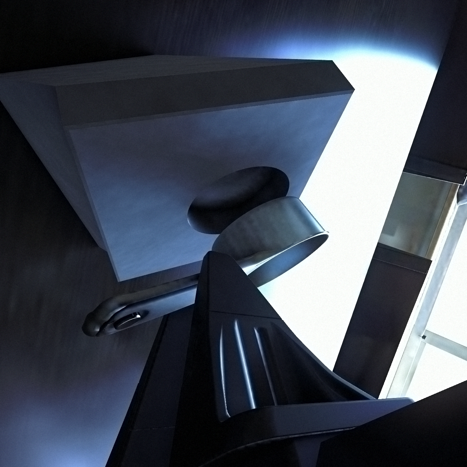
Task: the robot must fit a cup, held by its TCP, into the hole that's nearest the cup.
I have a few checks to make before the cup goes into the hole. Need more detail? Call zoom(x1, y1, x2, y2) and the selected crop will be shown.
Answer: zoom(120, 130, 340, 350)
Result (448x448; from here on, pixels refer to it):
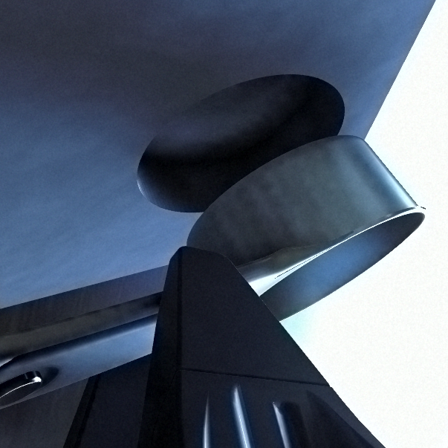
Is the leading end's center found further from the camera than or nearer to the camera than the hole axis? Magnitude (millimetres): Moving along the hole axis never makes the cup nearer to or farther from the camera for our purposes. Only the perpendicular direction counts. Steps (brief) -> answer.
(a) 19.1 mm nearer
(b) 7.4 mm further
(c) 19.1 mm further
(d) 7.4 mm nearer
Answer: Leading end at [274, 196], hole at [243, 151]
Gap along the axis ≈ 12.1 mm
Pushed straight in, it lands at [258, 159]
Its miss has a component of 13.9 px further from the camera
Scale that way ≈ 1.87 px/mm
Offset = 13.9 / 1.87 = 7.4 mm
Answer: b
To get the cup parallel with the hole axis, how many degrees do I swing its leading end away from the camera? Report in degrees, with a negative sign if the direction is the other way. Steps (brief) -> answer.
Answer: Leading end at [274, 196]
20 mm back along its center line: [314, 259]
If it were straight, that would be at [304, 261]
The difference has a component of 4.0 px further from the camera
At about 1.36 px/mm, that's 4.0 / 1.36 = 2.9 mm
Its tail end leans asin(2.9 / 20) = 8° that way, so its leading end points nearer to the camera
Answer: 8
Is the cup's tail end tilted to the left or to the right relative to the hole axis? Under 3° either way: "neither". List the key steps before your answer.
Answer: Leading end at [274, 196]
20 mm back along its center line: [314, 259]
If it were straight, that would be at [304, 261]
The difference has a component of 9.7 px to the right
At about 3.97 px/mm, that's 9.7 / 3.97 = 2.4 mm
Its tail end leans asin(2.4 / 20) = 7° that way, so its leading end points to the left
Answer: Right
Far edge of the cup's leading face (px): [284, 221]
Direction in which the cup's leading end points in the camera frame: [-0.48, -0.82, 0.31]
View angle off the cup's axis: 73°
